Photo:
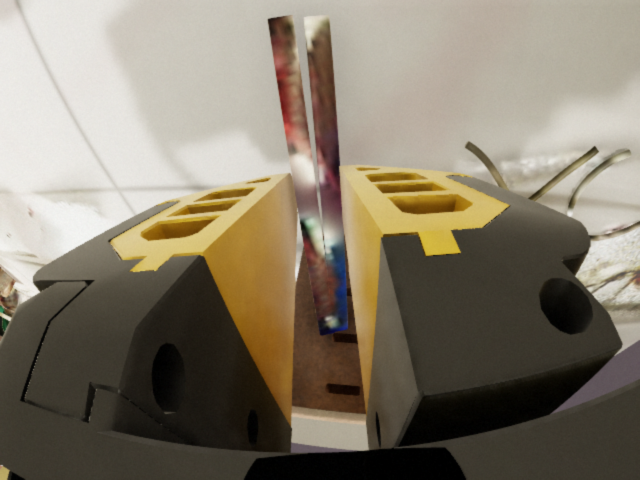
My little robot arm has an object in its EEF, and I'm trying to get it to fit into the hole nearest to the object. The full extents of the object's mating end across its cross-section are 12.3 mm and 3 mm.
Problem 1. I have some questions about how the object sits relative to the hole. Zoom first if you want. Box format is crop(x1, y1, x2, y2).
crop(260, 230, 420, 390)
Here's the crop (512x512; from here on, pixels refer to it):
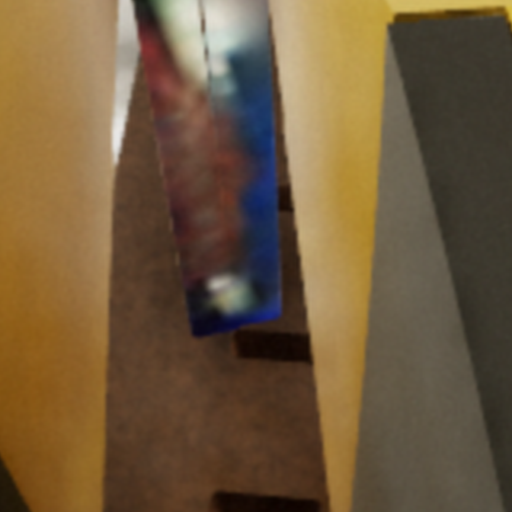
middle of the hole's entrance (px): (284, 347)
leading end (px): (235, 321)
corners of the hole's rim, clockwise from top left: (233, 328), (339, 336), (336, 365), (229, 356)
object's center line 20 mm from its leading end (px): (222, 199)
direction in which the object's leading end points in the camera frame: [0.10, 0.83, 0.55]
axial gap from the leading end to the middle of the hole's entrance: 4.7 mm
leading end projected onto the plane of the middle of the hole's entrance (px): (237, 335)
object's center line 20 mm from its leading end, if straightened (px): (224, 249)

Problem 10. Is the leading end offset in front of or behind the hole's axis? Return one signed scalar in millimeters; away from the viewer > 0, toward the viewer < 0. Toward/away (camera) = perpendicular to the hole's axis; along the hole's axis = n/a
+2.2

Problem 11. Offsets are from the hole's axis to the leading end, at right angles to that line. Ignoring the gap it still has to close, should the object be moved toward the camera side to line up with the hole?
Yes

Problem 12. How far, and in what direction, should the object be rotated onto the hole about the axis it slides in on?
19 degrees clockwise

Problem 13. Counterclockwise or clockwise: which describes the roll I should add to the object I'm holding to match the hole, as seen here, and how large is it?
Clockwise, 19°.

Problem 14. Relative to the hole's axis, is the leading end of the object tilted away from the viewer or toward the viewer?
toward

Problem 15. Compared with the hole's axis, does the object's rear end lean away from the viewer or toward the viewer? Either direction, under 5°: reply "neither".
away
